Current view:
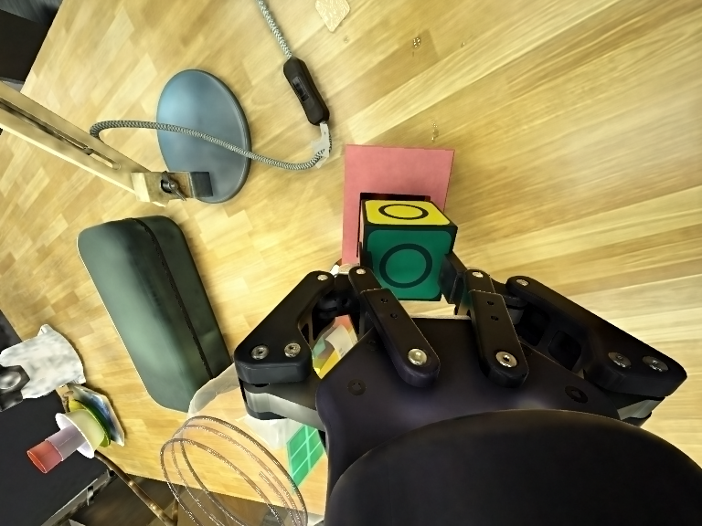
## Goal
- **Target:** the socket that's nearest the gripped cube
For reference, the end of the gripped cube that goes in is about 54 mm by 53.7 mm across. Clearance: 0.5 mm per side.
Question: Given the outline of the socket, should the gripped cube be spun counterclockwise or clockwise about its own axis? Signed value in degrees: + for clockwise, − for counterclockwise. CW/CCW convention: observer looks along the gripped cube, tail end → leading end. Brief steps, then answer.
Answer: Across its leading end, its midline runs from [359, 232] to [427, 233]
Matched to the socket, that would run from [359, 231] to [427, 234]
So it's rolled about 1° counterclockwise
Answer: 1
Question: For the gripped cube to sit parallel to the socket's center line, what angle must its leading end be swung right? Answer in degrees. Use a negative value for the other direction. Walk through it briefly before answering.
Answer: Leading end at [393, 232]
50 mm back along its center line: [404, 263]
If it were straight, that would be at [400, 253]
The difference has a component of 4.7 px right
At about 1.63 px/mm, that's 4.7 / 1.63 = 2.9 mm
Its tail end leans asin(2.9 / 50) = 3° that way, so its leading end points left
Answer: 3
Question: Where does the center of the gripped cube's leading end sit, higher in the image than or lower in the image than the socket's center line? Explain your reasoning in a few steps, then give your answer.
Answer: Leading end at [393, 232], socket at [391, 228]
Gap along the axis ≈ 5.5 mm
Pushed straight in, it lands at [392, 231]
Its miss has a component of 2.7 px toward the bottom of the picture
Scale that way ≈ 1.2 px/mm
Offset = 2.7 / 1.2 = 2.3 mm
Answer: Lower
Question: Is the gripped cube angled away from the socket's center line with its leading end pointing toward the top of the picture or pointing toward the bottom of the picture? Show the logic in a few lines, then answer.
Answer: Leading end at [393, 232]
50 mm back along its center line: [404, 263]
If it were straight, that would be at [400, 253]
The difference has a component of 9.6 px toward the bottom of the picture
At about 1.51 px/mm, that's 9.6 / 1.51 = 6.4 mm
Its tail end leans asin(6.4 / 50) = 7° that way, so its leading end points toward the top of the picture
Answer: Up
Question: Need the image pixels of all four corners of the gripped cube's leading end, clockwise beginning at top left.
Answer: [361, 199], [433, 200], [422, 262], [358, 261]
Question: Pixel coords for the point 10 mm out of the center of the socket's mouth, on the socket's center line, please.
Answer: [392, 231]
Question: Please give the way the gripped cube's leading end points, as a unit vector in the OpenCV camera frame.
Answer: [0.01, -0.48, 0.88]
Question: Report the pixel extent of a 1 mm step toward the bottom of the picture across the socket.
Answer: 1.2
